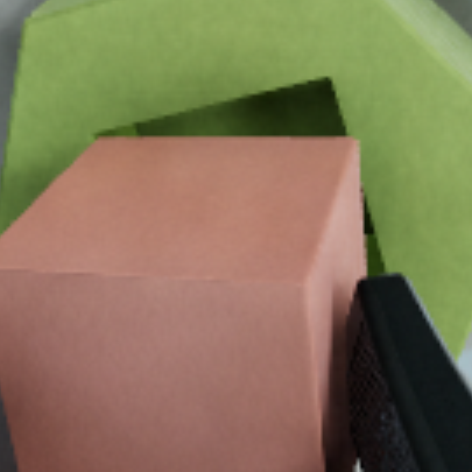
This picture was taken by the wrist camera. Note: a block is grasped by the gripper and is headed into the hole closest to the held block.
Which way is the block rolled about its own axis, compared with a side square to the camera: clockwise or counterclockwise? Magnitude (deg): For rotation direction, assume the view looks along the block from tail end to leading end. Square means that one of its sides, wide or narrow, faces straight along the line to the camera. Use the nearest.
counterclockwise, 29 degrees
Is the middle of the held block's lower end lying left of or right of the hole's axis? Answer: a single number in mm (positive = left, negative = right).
0
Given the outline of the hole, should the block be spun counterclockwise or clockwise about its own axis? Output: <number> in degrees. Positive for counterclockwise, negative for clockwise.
11
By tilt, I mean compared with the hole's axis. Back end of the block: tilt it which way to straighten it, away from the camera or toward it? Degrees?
Toward the camera, 2°
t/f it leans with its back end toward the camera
false
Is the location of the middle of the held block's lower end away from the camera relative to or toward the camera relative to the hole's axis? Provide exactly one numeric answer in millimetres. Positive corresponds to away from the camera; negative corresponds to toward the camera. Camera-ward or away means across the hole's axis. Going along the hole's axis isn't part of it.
0
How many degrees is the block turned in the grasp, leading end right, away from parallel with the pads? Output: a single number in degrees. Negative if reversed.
22
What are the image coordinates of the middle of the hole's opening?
(242, 218)
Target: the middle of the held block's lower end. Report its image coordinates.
(236, 256)
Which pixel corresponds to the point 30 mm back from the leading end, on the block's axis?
(166, 397)
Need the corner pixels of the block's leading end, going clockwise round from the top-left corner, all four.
(96, 135), (358, 134), (375, 375), (134, 358)
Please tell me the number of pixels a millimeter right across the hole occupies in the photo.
7.0
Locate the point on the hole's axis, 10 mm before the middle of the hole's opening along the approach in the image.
(234, 252)
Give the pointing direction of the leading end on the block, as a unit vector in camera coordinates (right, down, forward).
[0.28, -0.35, 0.89]
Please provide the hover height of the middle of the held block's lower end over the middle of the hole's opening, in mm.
10 mm
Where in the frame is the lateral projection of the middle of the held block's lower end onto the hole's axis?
(234, 254)
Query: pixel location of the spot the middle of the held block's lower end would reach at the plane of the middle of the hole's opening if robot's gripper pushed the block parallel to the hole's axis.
(244, 219)
